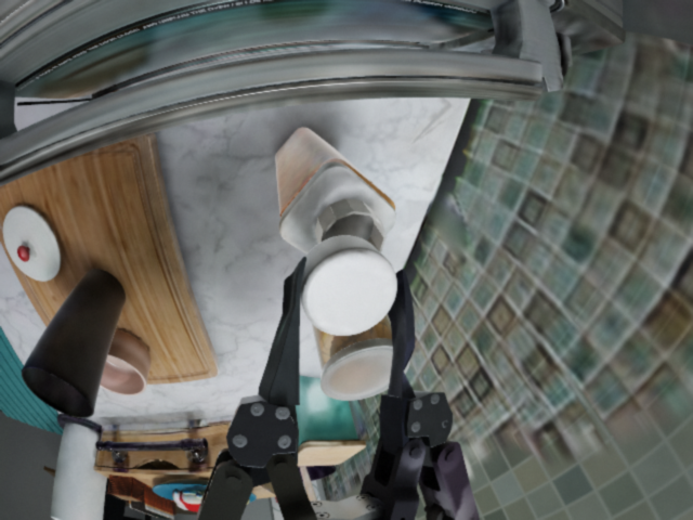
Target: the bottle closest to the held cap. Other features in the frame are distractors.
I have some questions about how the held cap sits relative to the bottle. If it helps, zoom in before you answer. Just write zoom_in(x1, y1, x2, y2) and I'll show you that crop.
zoom_in(230, 160, 410, 340)
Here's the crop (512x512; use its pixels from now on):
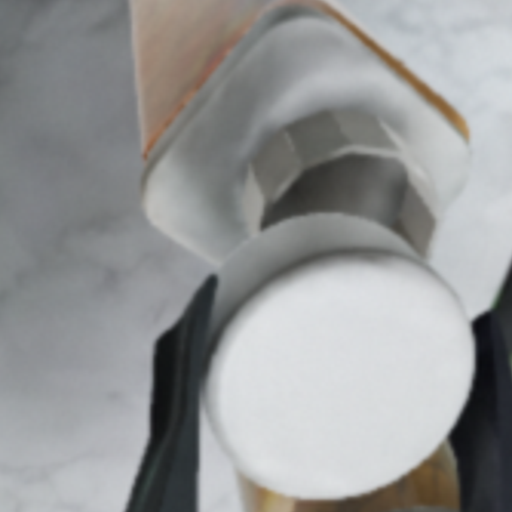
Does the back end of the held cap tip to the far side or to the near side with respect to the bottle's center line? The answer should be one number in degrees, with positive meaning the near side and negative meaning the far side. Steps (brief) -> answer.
If it were straight, the held cap would be seen about 40° from end-on
It's seen about 29° from end-on
Its back end leans 40 - 29 = 11° to the near side, so its leading end points to the far side
Answer: 11
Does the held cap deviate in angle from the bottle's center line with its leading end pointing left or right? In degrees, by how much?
Left, 5°
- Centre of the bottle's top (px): (351, 234)
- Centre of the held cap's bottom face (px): (315, 332)
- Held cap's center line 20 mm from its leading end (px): (348, 390)
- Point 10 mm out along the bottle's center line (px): (366, 262)
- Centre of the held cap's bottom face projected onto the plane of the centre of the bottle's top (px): (287, 259)
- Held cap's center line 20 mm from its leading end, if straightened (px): (345, 412)
